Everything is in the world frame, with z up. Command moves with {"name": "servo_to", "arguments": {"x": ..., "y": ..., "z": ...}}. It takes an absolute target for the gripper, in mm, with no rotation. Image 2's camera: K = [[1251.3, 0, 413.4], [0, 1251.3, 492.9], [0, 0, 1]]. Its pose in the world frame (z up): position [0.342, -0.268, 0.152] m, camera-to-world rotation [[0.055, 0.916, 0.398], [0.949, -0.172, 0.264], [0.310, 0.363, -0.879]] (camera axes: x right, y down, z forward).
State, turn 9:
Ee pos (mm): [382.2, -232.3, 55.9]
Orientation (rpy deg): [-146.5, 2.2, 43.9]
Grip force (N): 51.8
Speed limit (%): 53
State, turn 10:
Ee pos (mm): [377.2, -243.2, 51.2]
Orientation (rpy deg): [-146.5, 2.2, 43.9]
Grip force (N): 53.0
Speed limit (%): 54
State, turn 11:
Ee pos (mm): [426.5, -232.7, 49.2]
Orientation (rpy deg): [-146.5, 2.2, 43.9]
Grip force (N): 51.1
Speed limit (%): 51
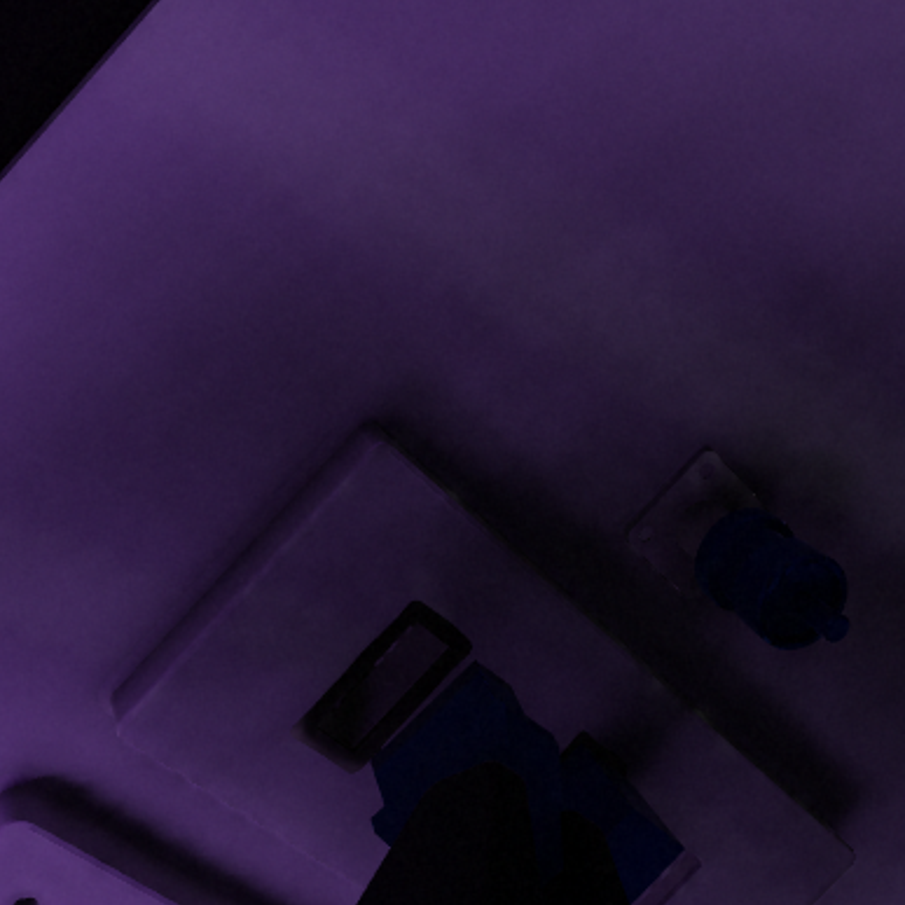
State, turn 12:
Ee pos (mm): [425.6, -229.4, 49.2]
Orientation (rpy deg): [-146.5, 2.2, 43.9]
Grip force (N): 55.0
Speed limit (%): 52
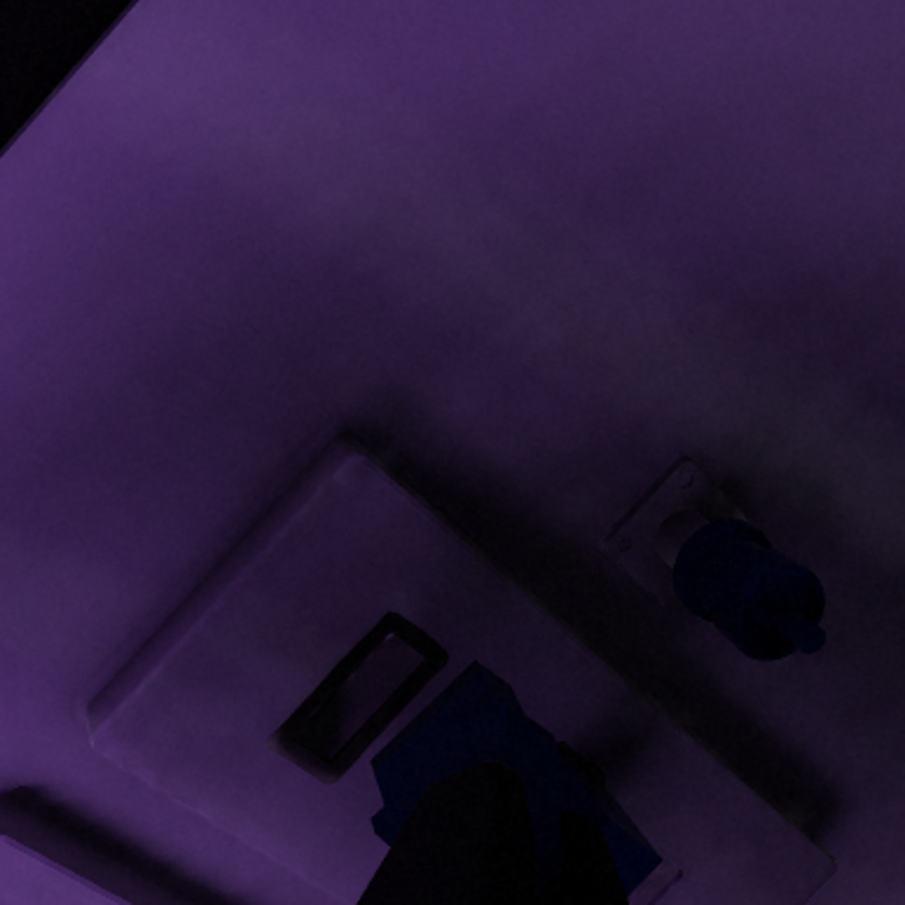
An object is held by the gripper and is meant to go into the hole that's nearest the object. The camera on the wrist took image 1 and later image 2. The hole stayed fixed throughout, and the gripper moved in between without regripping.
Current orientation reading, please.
[-146.5, 2.2, 43.9]
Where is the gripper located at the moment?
[425.6, -229.4, 49.2]
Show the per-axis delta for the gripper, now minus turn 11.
[-0.9, 3.3, 0.0]
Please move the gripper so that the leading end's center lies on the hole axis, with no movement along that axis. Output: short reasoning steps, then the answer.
Now at [425.6, -229.4, 49.2]
Move by [4.5, -5.8, 0.0]
x: 425.6 + 4.5 = 430.1
y: -229.4 - 5.8 = -235.2
z: 49.2 + 0.0 = 49.2
=> {"name": "servo_to", "arguments": {"x": 430.1, "y": -235.2, "z": 49.2}}
